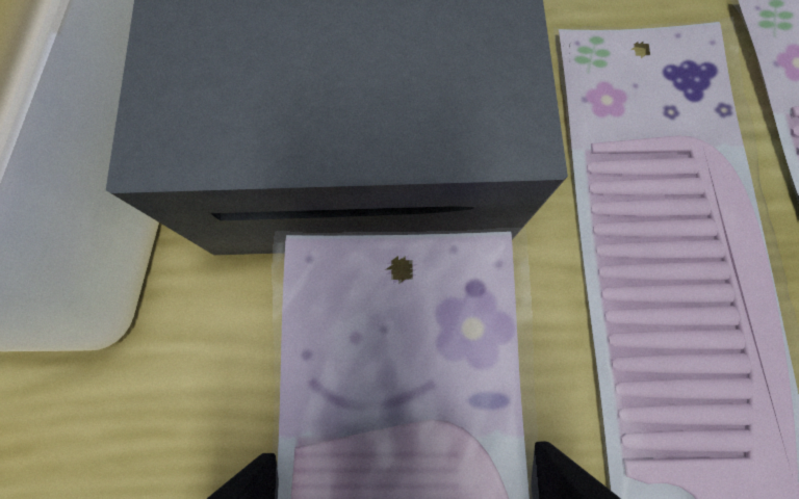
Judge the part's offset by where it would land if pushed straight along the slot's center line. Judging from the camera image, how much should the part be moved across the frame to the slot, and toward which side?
14 mm toward the left

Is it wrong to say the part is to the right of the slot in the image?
No

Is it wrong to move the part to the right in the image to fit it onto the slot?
Yes

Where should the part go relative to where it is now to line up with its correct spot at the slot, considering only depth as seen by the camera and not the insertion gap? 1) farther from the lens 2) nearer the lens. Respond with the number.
2

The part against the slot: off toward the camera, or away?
away

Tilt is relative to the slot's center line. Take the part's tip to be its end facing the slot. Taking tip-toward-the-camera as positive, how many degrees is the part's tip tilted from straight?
2.1 degrees
